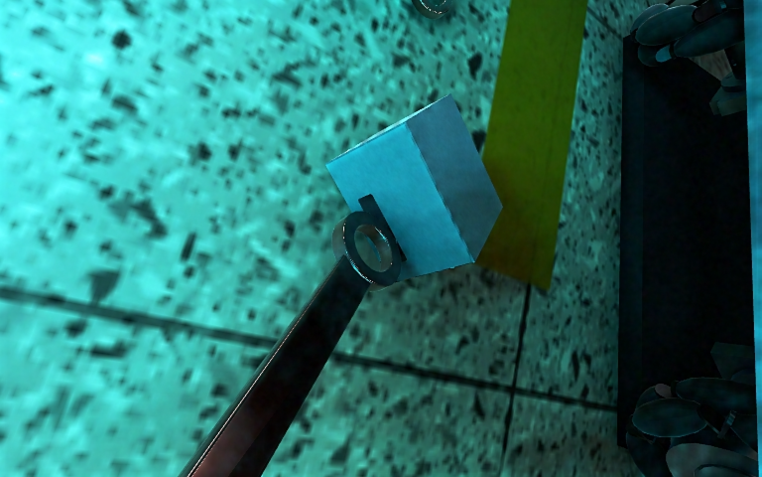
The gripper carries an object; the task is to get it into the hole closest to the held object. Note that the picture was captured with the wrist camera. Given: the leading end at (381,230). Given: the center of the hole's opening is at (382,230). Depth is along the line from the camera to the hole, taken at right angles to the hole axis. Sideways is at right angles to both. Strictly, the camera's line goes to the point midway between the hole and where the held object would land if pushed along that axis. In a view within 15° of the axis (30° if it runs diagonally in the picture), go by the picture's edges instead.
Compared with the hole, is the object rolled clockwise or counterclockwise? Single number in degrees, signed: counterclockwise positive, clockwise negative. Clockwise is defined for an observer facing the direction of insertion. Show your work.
Across its leading end, its midline runs from (371,217) to (391,242)
Matched to the hole, that would run from (373,216) to (389,243)
So it's rolled about 9° counterclockwise
Final answer: 9
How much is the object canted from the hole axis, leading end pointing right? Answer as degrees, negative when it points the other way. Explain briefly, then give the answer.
Leading end at (381,230)
50 mm back along its center line: (330,307)
If it were straight, that would be at (315,297)
The difference has a component of 17.9 px right
At about 3.07 px/mm, that's 17.9 / 3.07 = 5.8 mm
Its tail end leans asin(5.8 / 50) = 7° that way, so its leading end points left
Final answer: -7
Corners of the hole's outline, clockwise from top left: (357,199), (371,193), (407,260), (393,264)
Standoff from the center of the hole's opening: 1.0 mm
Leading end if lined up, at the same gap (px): (381,231)
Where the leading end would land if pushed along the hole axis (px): (382,229)
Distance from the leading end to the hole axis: 0.5 mm
